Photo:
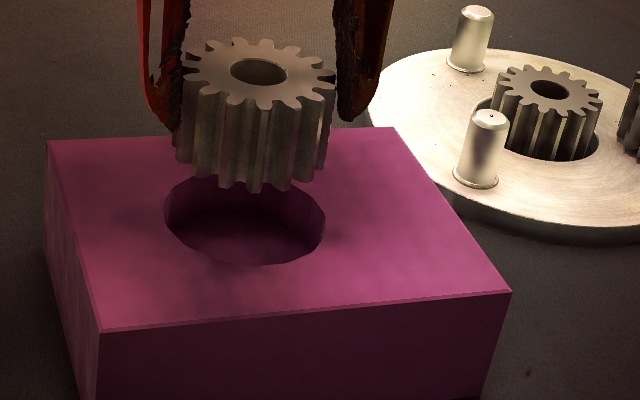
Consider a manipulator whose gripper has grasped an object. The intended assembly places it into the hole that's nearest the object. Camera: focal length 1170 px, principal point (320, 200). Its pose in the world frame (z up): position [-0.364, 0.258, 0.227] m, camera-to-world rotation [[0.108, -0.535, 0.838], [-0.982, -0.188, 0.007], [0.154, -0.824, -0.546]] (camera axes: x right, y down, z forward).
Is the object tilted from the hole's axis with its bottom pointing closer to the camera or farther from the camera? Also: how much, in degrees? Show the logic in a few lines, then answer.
Bottom at (248, 152)
20 mm back along its center line: (256, 87)
If it were straight, that would be at (257, 88)
The difference has a component of 0.6 px farther from the camera
At about 1.78 px/mm, that's 0.6 / 1.78 = 0.3 mm
Its top leans asin(0.3 / 20) = 1° that way, so its bottom points closer to the camera
Final answer: Closer, 1 degree
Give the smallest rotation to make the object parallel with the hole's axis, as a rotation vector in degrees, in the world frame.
[1, -1, 0]
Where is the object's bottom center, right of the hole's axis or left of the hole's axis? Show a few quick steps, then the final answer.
Bottom at (248, 152), hole at (245, 215)
Gap along the axis ≈ 19.7 mm
Pushed straight in, it lands at (240, 211)
Its miss has a component of 5.5 px left
Scale that way ≈ 3.53 px/mm
Offset = 5.5 / 3.53 = 1.6 mm
Final answer: Left
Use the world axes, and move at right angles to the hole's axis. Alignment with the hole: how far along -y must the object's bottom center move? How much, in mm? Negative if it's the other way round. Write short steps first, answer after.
Move right ≈ 1.6 mm, along [0.08, -1.00, 0.00]
Move farther from the camera ≈ -1.7 mm, along [1.00, 0.08, 0.00]
y: 1.6 × -1.0 + -1.7 × 0.08 = -1.7 mm
Final answer: 1.7
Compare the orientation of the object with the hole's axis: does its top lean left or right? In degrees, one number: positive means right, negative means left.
-1
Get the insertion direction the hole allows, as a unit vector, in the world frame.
[0.00, 0.00, -1.00]
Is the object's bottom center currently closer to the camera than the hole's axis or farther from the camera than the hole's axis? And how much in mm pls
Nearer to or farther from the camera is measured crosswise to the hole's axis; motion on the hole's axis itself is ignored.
Farther, 1.7 mm
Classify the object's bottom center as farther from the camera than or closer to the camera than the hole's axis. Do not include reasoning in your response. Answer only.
Farther
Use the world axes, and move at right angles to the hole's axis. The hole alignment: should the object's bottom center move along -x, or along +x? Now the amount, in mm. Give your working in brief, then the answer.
Move right ≈ 1.6 mm, along [0.08, -1.00, 0.00]
Move farther from the camera ≈ -1.7 mm, along [1.00, 0.08, 0.00]
x: 1.6 × 0.08 + -1.7 × 1.0 = -1.6 mm
Final answer: -x, 1.6 mm
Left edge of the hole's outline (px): (162, 203)
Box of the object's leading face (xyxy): [172, 115, 324, 194]
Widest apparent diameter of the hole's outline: 165 px
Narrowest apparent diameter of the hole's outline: 93 px
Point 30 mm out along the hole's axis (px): (258, 124)
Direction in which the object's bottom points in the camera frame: [-0.13, 0.83, 0.53]
